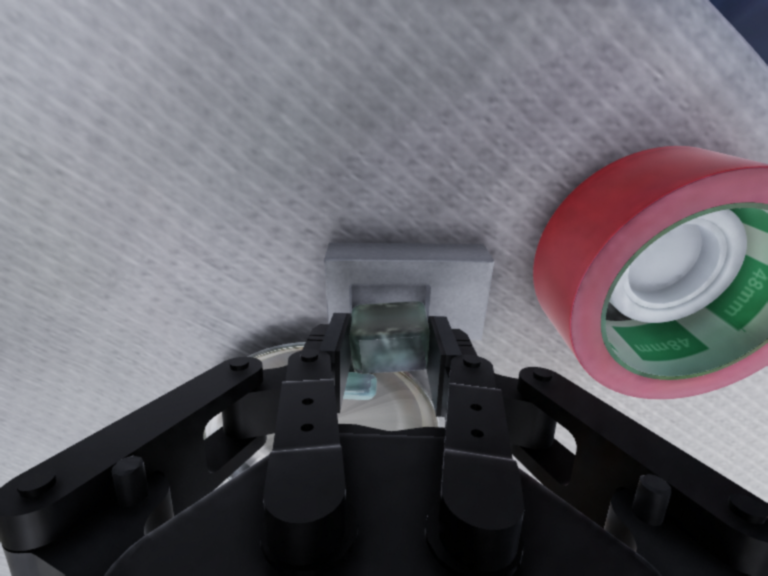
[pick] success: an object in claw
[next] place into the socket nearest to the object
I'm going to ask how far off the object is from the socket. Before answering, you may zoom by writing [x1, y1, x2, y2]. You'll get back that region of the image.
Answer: [310, 220, 480, 390]
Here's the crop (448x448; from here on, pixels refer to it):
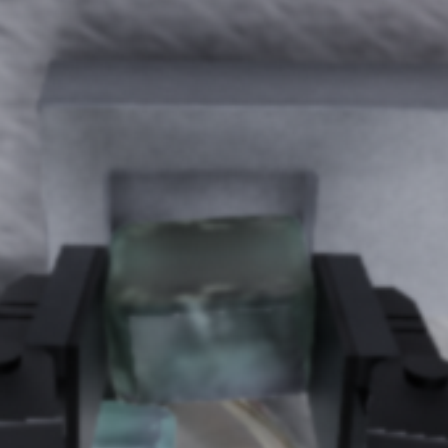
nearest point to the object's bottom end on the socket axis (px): (211,262)
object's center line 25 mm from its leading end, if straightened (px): (213,355)

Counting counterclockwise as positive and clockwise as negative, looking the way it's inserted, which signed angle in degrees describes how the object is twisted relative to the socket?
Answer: 5°

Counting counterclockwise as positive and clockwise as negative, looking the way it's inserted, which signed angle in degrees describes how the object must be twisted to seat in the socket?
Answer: -5°
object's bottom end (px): (209,261)

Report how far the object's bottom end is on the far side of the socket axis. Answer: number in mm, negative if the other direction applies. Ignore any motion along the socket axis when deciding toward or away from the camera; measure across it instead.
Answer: -0.1

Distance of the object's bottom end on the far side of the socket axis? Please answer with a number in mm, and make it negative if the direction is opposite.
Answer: -0.1
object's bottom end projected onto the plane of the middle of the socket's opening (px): (207,229)

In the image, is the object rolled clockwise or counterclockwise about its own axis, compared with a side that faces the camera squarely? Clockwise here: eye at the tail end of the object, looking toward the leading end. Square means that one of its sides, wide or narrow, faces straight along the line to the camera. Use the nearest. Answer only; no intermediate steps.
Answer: counterclockwise
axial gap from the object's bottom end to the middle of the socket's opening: 10.3 mm
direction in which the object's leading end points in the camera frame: [0.00, -0.47, 0.88]
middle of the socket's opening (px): (209,230)
